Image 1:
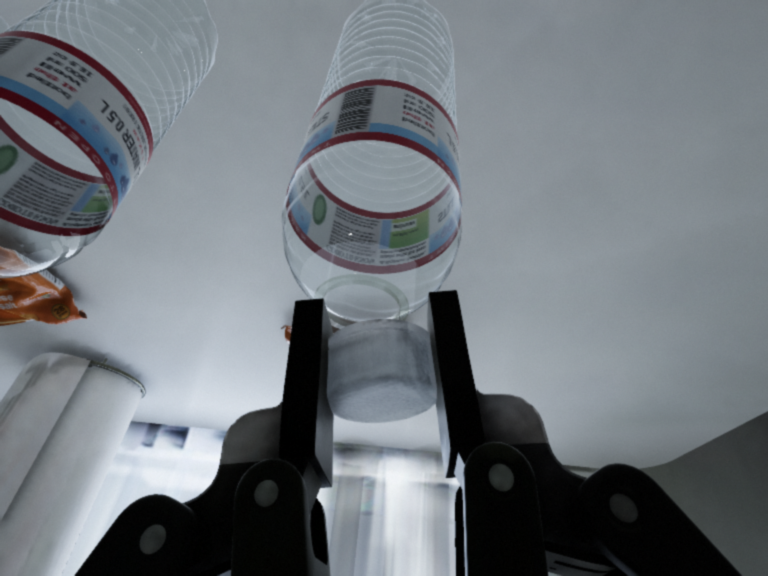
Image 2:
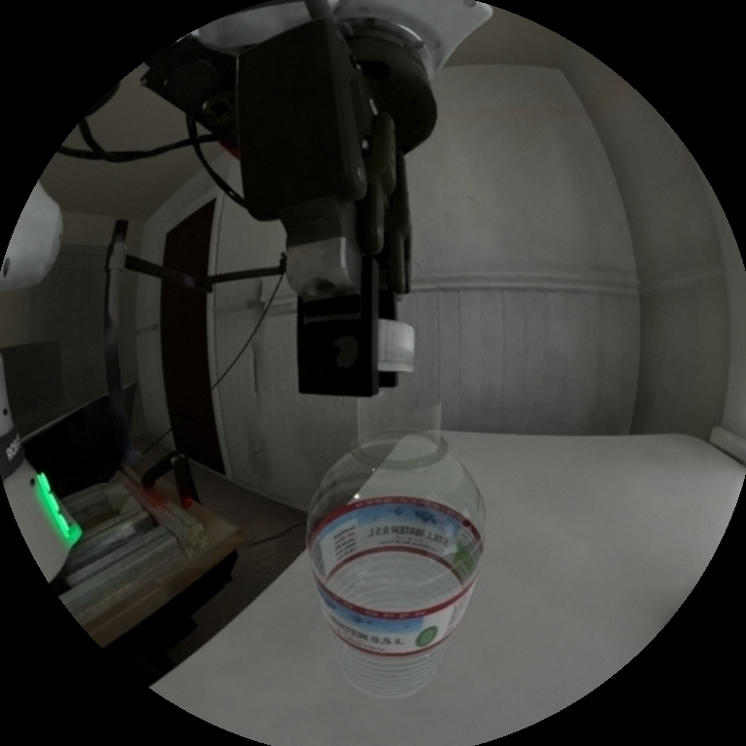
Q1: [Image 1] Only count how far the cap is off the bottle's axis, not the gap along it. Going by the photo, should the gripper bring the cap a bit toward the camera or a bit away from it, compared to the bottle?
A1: A bit away from the camera, 12 mm.
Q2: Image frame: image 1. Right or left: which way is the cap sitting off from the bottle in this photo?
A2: right
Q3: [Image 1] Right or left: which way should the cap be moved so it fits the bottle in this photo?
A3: left
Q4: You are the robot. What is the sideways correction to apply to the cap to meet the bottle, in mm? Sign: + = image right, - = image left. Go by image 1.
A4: -6 mm
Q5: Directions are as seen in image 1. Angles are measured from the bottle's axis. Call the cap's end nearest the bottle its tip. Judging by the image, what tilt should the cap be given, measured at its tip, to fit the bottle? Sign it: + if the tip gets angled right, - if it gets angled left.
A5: 8.4°
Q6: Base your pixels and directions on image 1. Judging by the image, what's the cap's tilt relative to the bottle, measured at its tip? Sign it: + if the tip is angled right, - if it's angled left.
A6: -8.4°
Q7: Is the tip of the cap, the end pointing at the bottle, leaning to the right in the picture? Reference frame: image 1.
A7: No
